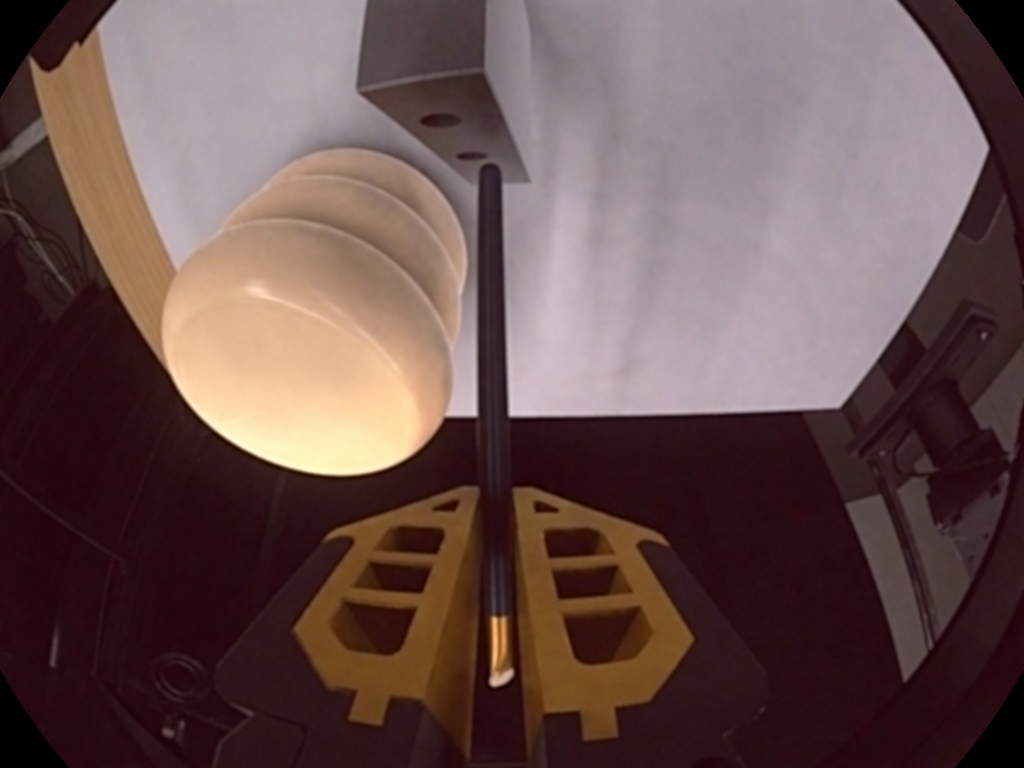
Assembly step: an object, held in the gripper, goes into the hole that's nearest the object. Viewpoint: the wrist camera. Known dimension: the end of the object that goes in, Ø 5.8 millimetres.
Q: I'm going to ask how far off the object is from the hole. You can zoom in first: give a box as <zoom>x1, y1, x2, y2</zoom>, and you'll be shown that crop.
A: <zoom>370, 120, 570, 320</zoom>
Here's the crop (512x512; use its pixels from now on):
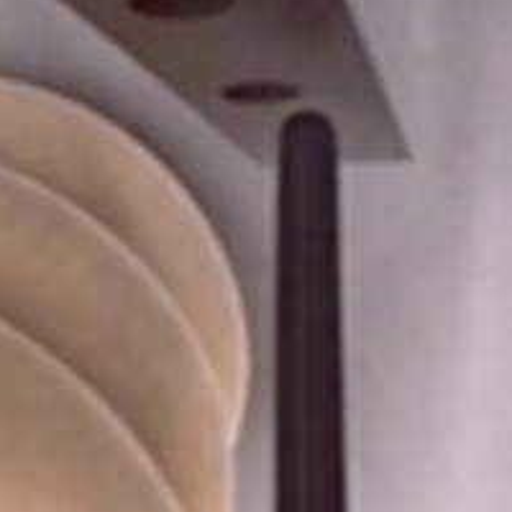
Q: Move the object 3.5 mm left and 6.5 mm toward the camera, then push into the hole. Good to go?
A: No. That move goes the wrong way. Tilt the object's rear end 3° toward the camera, pivoting on its leading end. Shift the object 3.5 mm left and 6.5 mm away from the camera. Then guide it straight in.
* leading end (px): [307, 111]
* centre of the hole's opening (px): [260, 93]
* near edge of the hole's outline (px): [259, 81]
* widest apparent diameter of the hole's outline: 82 px
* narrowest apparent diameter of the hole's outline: 22 px
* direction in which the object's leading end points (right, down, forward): [0.00, -0.95, -0.32]
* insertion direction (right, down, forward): [0.00, -0.96, -0.27]
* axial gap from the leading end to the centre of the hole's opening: 3.4 mm
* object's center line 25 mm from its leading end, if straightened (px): [308, 446]
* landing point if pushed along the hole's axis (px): [307, 68]
